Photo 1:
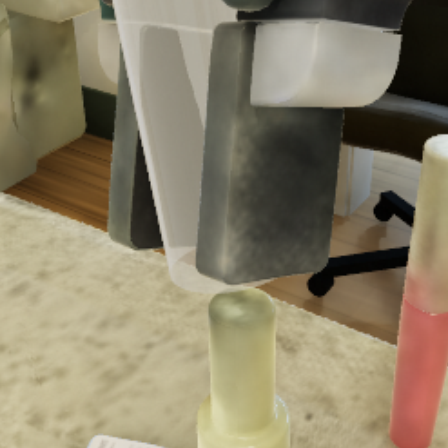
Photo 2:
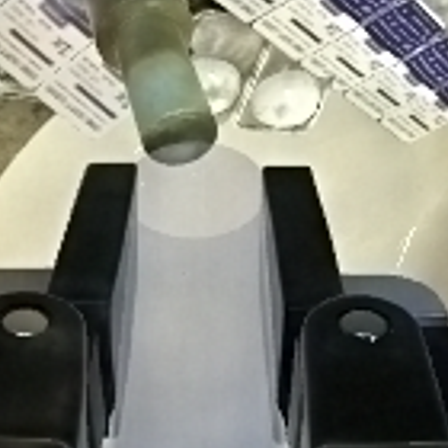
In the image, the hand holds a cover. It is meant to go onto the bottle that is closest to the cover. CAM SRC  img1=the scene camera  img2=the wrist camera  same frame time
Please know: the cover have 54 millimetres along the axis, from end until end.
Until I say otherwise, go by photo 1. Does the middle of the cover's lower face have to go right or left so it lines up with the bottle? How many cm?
0.2 cm right

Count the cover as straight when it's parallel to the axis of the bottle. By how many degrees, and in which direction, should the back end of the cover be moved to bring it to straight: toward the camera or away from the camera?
10°, toward the camera

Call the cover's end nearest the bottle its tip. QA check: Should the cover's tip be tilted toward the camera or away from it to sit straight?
The tip should be tilted 10° away from the camera.

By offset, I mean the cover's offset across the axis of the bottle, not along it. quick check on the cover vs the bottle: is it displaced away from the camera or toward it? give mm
toward the camera, 1 mm

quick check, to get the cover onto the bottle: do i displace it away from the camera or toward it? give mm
away from the camera, 1 mm
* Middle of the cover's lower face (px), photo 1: (232,263)
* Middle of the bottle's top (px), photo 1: (241,304)
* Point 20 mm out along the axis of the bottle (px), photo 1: (241,207)
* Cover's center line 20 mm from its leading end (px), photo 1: (212,151)
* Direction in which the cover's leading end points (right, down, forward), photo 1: [0.15, 0.92, 0.35]
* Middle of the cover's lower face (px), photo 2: (194,192)
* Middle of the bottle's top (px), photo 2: (182,141)
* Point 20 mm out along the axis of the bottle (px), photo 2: (214,235)
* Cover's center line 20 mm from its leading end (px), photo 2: (195,299)
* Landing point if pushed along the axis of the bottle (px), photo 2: (180,150)
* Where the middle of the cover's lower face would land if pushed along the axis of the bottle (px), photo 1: (232,307)

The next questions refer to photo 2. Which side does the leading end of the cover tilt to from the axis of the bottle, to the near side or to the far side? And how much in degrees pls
3 degrees to the far side

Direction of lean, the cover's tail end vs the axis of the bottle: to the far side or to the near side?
Near side
